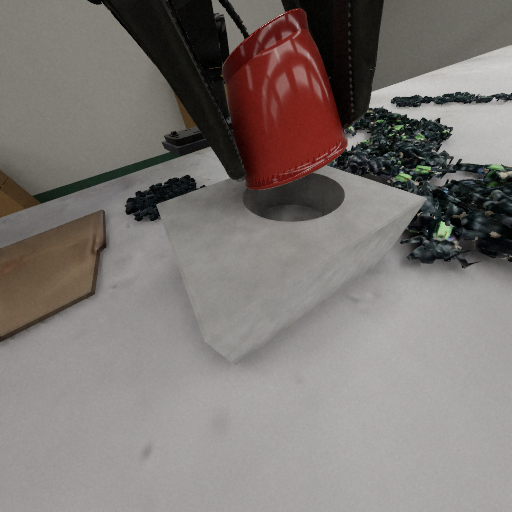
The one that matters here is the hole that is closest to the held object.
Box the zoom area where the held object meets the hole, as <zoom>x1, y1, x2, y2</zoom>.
<zoom>150, 0, 430, 280</zoom>
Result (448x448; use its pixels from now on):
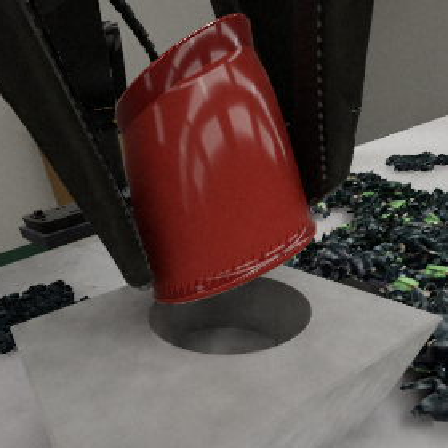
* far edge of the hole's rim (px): (226, 274)
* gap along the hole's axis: 10.5 mm
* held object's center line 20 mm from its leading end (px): (198, 160)
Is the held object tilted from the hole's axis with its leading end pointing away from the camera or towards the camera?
towards
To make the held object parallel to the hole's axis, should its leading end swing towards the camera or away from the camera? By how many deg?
6° away
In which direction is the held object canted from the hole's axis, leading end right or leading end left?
right
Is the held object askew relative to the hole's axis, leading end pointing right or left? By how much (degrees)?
18° right
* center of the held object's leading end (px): (225, 264)
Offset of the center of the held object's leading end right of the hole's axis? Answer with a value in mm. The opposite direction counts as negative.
-0.5
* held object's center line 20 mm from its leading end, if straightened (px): (230, 149)
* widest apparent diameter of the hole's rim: 163 px
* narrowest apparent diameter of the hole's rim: 80 px
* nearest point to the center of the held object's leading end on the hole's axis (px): (227, 265)
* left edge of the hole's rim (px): (149, 308)
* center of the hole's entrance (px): (225, 306)
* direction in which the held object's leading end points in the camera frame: [0.40, 0.71, 0.58]
